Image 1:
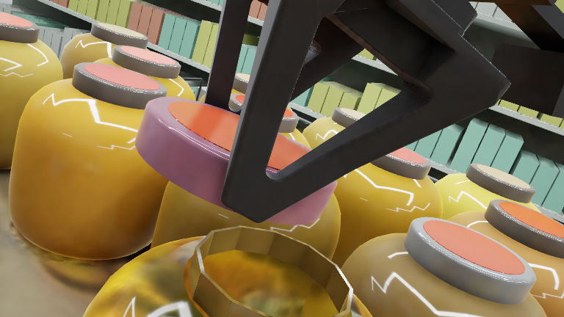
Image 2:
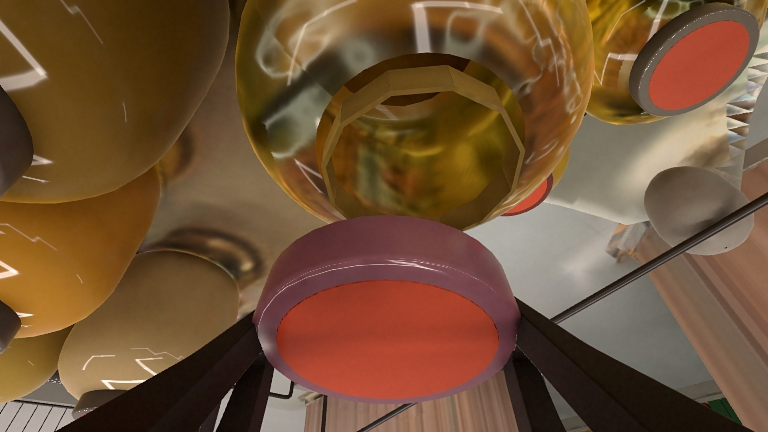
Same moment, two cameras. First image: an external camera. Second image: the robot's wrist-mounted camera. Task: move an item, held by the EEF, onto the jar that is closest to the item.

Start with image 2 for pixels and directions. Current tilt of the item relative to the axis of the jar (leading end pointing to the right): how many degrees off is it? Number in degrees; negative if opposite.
1
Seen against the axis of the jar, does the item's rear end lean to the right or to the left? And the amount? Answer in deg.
Left, 1°
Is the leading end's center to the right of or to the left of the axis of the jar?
Left
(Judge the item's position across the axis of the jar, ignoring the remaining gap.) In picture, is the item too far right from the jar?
No
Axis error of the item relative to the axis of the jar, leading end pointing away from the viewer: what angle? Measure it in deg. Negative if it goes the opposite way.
6
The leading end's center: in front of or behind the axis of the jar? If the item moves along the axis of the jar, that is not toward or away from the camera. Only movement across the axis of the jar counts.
Behind
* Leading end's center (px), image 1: x=231, y=172
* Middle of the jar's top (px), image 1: x=275, y=268
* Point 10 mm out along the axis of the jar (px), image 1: x=284, y=246
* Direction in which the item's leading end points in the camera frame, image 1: [-0.40, 0.89, 0.22]
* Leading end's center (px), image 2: x=387, y=305
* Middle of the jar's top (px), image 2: x=422, y=179
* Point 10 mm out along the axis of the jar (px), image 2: x=425, y=202
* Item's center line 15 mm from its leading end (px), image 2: x=387, y=351
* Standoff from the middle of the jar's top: 29.5 mm
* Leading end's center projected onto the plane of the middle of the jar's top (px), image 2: x=384, y=232
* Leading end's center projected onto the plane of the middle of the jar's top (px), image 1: x=210, y=241
